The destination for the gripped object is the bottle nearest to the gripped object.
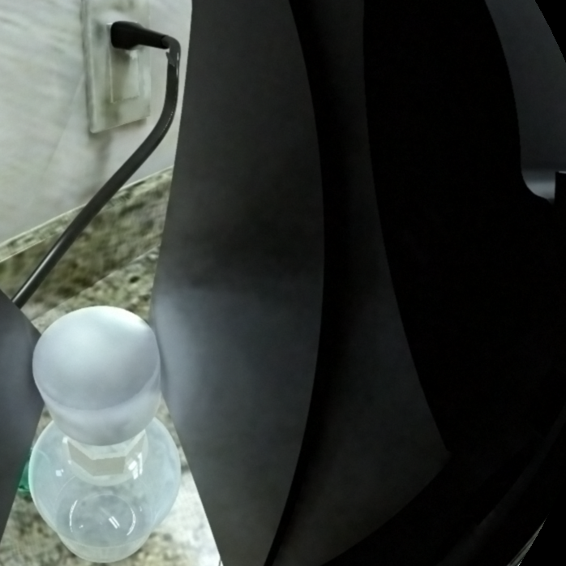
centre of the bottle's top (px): [104, 422]
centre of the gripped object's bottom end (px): [103, 394]
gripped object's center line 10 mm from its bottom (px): [99, 373]
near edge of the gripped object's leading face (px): [104, 446]
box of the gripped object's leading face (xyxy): [48, 348, 160, 446]
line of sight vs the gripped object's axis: 30°
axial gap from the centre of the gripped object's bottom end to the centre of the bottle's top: 14 mm
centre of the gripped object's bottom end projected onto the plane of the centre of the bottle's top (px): [104, 418]

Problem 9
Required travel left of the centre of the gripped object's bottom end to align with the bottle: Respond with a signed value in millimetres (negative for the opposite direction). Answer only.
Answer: 0

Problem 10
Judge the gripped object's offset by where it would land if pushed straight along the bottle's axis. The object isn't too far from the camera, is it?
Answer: Yes, it is.

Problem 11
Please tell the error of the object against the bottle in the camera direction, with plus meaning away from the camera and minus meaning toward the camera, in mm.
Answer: +2 mm

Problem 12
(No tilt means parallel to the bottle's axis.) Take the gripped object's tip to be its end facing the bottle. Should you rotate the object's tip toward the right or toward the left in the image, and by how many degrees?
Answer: Toward the left, 6°

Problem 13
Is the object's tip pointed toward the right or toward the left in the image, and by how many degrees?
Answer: Toward the right, 6°

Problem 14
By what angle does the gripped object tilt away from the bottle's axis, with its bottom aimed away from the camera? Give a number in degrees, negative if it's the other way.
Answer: 1
